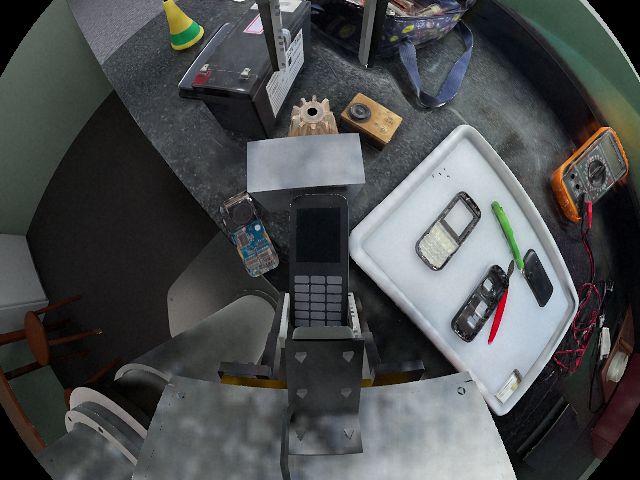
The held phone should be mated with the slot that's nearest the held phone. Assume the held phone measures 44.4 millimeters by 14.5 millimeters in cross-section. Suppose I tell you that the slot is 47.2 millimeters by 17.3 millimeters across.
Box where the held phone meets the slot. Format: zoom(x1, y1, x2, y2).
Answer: zoom(240, 180, 430, 370)
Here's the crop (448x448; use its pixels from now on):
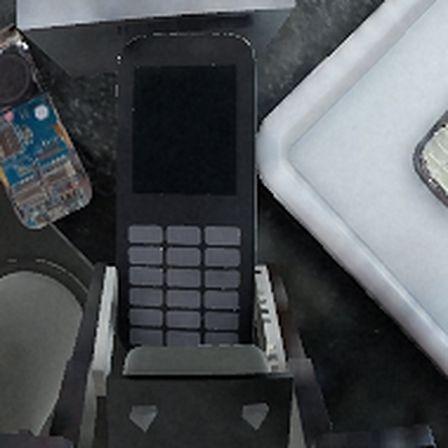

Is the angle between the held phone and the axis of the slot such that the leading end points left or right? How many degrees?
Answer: 4.9 degrees right

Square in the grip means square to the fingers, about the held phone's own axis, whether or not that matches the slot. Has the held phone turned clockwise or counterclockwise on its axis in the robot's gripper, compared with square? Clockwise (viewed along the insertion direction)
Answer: Counterclockwise

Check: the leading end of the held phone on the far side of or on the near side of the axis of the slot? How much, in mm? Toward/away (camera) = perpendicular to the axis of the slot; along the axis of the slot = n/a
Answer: Hard to tell from this view: probably between 10 mm to the near side and 4 mm to the far side. I'd look again from closer, or from another side.

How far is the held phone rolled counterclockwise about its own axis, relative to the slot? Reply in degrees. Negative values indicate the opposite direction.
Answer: 8.2

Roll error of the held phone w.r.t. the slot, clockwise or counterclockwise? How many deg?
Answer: 8.2 degrees counterclockwise

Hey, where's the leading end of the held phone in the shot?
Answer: (187, 37)

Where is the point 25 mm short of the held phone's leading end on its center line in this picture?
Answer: (187, 114)

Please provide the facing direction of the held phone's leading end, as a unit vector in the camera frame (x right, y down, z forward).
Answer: [0.01, -1.00, 0.05]

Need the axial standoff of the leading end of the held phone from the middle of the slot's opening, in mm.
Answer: 5

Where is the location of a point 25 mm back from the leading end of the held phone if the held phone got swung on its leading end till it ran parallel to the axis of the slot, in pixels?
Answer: (194, 114)

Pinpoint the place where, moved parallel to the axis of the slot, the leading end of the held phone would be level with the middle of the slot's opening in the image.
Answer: (186, 22)
